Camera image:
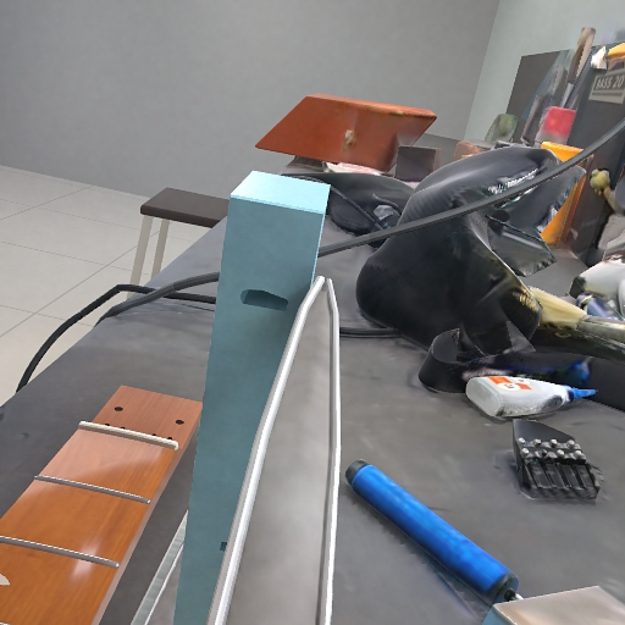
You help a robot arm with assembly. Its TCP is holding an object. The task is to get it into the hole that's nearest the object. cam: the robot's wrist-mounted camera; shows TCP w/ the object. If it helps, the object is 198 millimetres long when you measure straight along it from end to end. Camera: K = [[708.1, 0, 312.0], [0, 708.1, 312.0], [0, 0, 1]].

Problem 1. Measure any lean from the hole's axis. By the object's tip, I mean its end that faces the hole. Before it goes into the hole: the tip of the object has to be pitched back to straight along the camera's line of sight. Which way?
Away from the lens
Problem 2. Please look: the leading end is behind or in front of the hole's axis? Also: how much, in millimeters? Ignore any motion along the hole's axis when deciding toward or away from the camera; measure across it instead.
6 mm in front
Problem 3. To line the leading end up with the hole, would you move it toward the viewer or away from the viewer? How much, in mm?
6 mm away
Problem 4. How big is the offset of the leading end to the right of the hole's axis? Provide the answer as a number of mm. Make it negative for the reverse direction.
9
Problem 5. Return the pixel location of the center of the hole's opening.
(264, 299)
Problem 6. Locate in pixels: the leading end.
(323, 280)
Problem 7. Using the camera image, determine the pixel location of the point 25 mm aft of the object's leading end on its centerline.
(311, 357)
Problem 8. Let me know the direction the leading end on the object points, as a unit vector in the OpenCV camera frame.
[0.08, -0.47, 0.88]
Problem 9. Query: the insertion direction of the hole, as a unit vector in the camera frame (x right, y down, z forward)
[0.06, -0.33, 0.94]
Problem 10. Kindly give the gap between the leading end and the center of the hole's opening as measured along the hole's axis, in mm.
1
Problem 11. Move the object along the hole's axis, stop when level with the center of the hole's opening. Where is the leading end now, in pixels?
(324, 278)
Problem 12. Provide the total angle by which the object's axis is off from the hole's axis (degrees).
8.7
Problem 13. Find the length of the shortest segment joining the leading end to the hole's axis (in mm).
11
